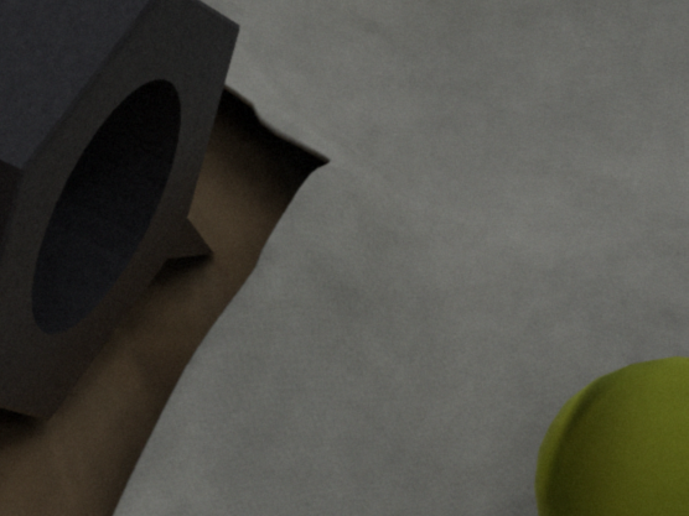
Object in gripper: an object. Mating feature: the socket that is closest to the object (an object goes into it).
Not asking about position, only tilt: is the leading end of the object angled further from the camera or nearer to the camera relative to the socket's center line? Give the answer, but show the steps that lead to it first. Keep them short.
Leading end at (550, 424)
30 mm back along its center line: (672, 494)
If it were straight, that would be at (675, 485)
The difference has a component of 2.0 px further from the camera
At about 0.9 px/mm, that's 2.0 / 0.9 = 2.2 mm
Its tail end leans asin(2.2 / 30) = 4° that way, so its leading end points nearer to the camera
Final answer: nearer

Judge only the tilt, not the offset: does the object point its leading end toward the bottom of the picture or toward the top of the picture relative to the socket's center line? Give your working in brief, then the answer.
Leading end at (550, 424)
30 mm back along its center line: (672, 494)
If it were straight, that would be at (675, 485)
The difference has a component of 9.1 px toward the bottom of the picture
At about 4.7 px/mm, that's 9.1 / 4.7 = 1.9 mm
Its tail end leans asin(1.9 / 30) = 4° that way, so its leading end points toward the top of the picture
Final answer: up
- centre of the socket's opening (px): (107, 207)
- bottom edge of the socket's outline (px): (45, 333)
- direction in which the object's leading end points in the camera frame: [-0.83, -0.48, 0.27]
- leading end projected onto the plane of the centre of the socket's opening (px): (107, 207)
